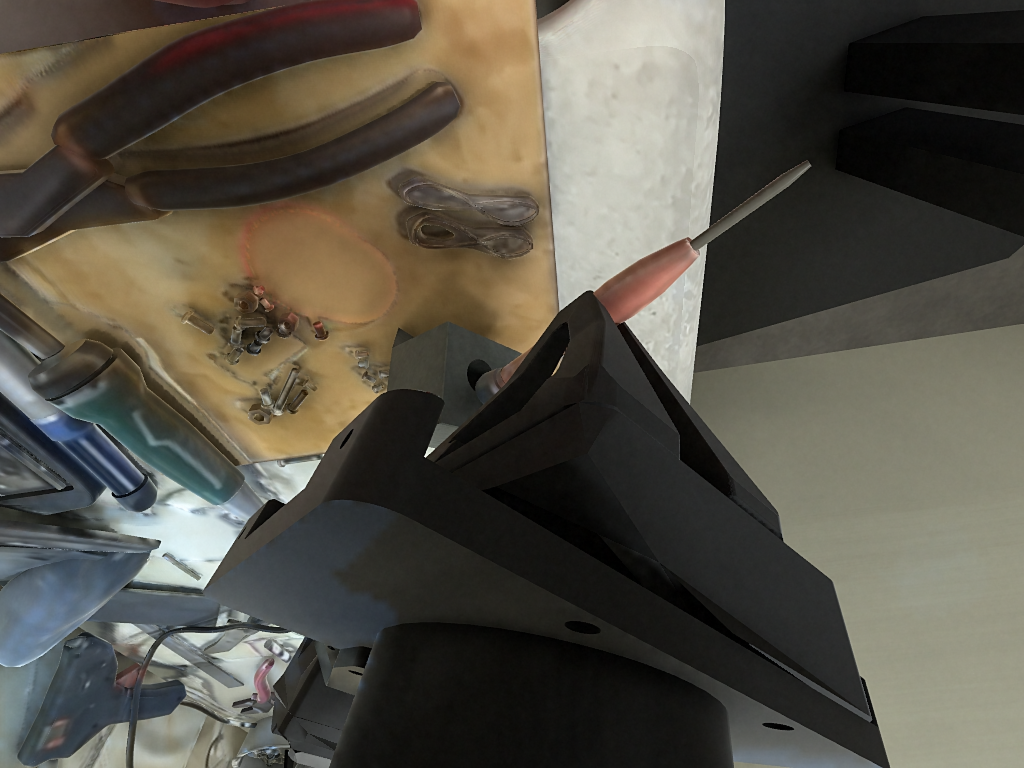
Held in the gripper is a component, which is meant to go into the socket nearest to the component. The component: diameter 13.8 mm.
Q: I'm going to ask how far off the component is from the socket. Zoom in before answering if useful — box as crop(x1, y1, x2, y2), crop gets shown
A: crop(430, 350, 550, 470)
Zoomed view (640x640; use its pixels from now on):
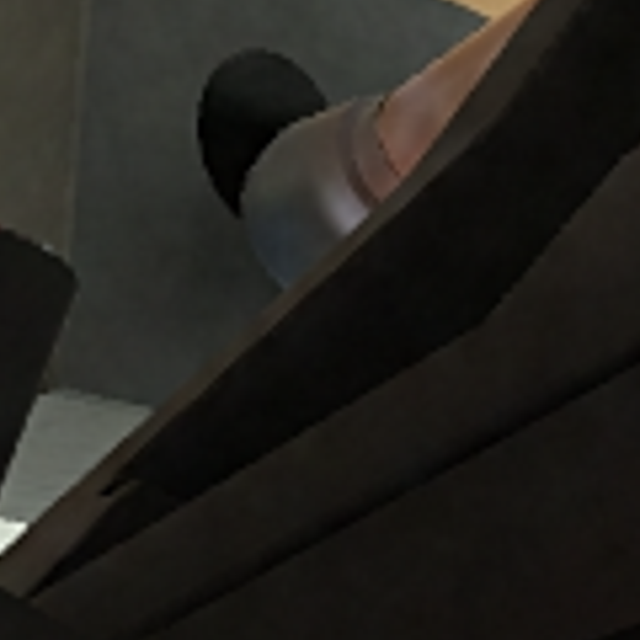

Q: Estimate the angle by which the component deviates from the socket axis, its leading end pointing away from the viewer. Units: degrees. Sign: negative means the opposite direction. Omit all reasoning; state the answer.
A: +1

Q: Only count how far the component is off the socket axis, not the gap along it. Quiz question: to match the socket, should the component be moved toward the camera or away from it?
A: Away from it

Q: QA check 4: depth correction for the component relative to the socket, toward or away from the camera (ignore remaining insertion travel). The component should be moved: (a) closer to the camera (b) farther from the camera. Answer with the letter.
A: b

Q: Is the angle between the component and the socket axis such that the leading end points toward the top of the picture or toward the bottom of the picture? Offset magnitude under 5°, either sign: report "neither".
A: down
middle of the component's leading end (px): (300, 238)
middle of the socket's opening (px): (271, 143)
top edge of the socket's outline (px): (243, 49)
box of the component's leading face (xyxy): [233, 165, 365, 312]
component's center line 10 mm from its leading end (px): (382, 179)
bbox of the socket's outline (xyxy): [197, 49, 342, 237]
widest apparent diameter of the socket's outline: 192 px
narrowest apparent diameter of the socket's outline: 137 px
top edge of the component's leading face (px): (264, 166)
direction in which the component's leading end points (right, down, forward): [-0.61, 0.43, 0.67]
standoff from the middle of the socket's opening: 4 mm
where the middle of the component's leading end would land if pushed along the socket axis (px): (266, 247)
